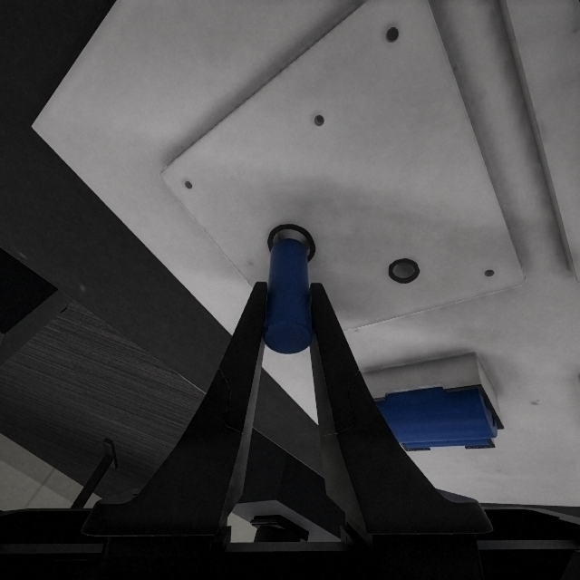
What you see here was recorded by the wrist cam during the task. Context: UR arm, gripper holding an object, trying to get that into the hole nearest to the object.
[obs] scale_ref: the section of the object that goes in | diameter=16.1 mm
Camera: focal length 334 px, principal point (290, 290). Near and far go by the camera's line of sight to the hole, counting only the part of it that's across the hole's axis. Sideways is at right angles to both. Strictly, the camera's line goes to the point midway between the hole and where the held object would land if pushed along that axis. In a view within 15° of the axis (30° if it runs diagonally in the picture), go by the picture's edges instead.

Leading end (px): (288, 253)
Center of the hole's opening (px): (291, 246)
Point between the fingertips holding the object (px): (285, 287)
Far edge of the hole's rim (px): (284, 260)
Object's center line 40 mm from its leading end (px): (288, 318)
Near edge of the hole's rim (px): (298, 231)
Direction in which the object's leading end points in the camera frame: [0.00, -0.64, 0.77]
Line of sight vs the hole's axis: 36°
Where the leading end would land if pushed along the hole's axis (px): (290, 249)
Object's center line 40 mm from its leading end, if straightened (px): (259, 316)
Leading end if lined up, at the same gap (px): (289, 250)
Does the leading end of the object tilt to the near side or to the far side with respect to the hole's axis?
Far side
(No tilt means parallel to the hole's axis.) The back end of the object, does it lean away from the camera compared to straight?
No
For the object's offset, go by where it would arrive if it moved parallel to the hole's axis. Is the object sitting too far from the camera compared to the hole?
Yes
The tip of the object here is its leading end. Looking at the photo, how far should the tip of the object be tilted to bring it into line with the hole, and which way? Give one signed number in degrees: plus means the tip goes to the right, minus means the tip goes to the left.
13°
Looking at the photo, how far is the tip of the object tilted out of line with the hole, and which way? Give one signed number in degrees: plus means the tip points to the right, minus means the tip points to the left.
-13°
